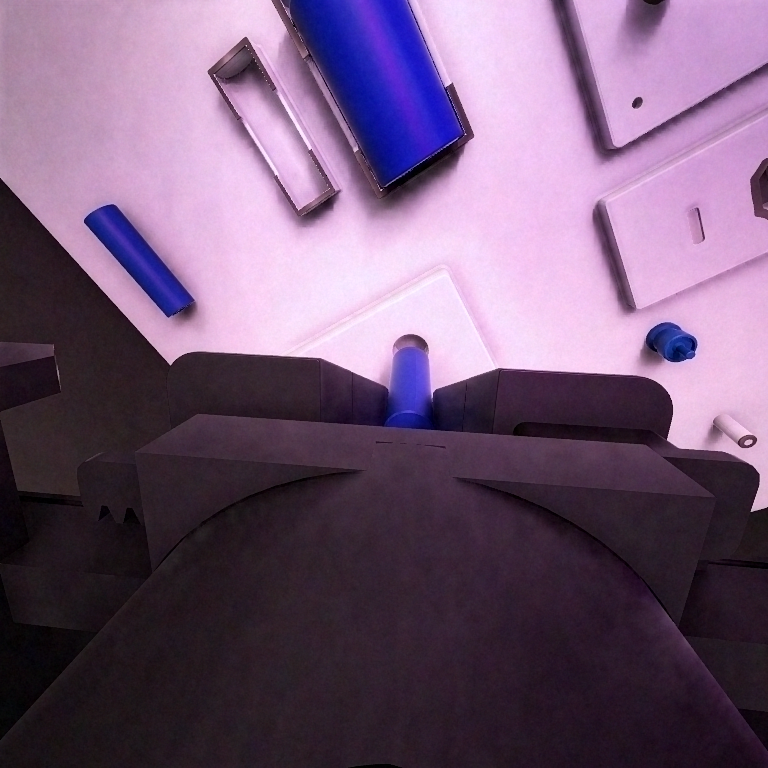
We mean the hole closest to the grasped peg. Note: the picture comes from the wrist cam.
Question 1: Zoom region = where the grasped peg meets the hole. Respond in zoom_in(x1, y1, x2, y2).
zoom_in(320, 290, 460, 430)
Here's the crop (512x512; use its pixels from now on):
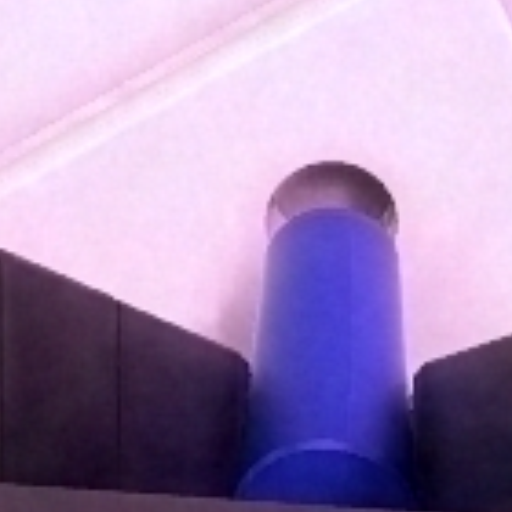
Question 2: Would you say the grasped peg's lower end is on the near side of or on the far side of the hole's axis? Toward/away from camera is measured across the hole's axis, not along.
Near side
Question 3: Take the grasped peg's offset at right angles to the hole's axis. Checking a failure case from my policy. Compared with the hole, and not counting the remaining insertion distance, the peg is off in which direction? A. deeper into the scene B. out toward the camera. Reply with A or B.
B
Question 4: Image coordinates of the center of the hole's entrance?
(331, 224)
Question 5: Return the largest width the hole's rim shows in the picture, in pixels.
132
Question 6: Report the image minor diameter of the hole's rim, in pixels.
120
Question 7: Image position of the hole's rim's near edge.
(333, 162)
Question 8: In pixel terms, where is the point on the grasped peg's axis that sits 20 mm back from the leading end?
(328, 353)
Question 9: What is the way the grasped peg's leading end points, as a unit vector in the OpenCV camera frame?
[0.07, -0.49, 0.87]
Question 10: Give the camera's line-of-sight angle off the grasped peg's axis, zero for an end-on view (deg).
26
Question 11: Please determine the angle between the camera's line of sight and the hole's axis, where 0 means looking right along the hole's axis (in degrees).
24
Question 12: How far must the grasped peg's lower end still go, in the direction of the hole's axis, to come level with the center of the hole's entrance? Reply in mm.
17 mm
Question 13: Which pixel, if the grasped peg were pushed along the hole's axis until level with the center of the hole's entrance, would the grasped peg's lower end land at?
(333, 210)
